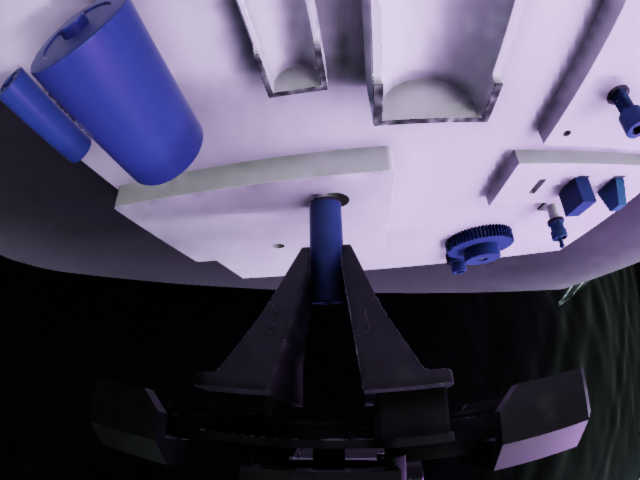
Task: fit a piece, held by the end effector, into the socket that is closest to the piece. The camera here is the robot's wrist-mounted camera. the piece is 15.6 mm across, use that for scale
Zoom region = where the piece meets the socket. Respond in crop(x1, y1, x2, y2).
crop(230, 160, 400, 330)
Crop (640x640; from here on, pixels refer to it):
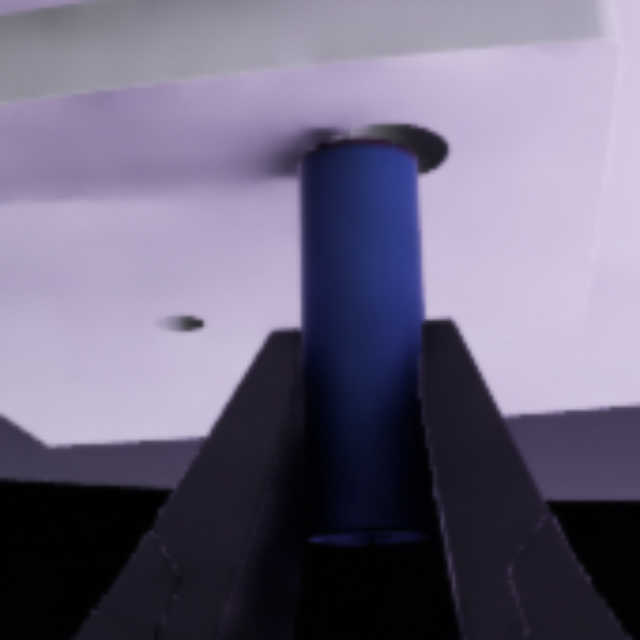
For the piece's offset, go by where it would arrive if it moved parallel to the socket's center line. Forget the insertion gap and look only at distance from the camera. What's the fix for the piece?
Move it away from the camera.
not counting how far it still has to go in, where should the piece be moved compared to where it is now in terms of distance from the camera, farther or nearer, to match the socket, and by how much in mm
farther, 3 mm
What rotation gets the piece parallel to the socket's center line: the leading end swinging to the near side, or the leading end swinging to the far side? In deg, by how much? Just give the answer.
4° to the far side
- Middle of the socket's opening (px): (385, 154)
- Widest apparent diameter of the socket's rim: 125 px
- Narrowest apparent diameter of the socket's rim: 57 px
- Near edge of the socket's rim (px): (384, 124)
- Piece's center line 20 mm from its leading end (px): (362, 306)
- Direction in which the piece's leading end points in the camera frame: [-0.03, -0.96, 0.29]
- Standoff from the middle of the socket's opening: 2 mm
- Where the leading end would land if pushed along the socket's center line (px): (357, 147)
